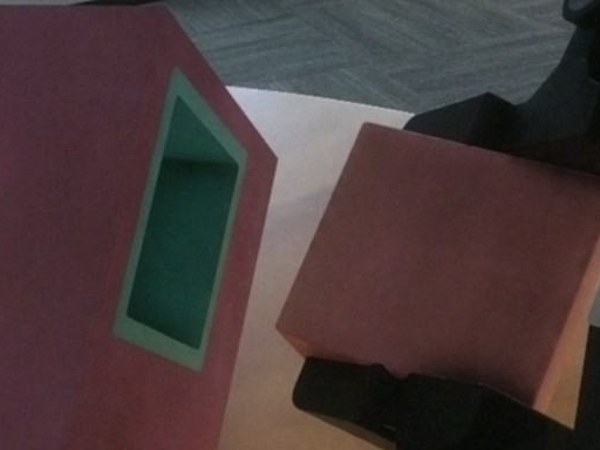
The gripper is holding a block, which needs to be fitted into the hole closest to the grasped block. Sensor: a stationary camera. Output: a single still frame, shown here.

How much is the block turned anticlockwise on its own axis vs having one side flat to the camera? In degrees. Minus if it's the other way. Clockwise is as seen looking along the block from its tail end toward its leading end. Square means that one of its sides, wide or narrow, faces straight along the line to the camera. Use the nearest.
-14

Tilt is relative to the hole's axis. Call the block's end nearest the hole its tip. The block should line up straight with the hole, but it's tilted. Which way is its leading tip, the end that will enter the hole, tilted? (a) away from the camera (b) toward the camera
a

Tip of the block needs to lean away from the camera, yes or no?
No

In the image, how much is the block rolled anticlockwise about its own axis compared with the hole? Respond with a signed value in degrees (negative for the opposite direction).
-4

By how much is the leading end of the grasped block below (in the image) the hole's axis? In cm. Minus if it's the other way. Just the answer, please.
0.06

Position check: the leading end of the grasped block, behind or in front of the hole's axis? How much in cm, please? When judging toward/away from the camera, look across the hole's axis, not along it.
0.17 cm behind

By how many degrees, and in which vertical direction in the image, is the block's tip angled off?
10° up

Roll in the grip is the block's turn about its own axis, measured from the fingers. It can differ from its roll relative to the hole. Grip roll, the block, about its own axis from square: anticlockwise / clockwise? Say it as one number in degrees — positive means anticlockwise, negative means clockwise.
0

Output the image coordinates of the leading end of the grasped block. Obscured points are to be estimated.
[338, 257]

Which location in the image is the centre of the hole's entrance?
[188, 232]

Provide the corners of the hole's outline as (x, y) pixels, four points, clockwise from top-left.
[177, 93], [239, 165], [199, 351], [125, 315]

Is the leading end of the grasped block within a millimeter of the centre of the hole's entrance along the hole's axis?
no

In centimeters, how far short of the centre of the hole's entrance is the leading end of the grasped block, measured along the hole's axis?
2.20 cm

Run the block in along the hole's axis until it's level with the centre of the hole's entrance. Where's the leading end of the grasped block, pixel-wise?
[192, 236]
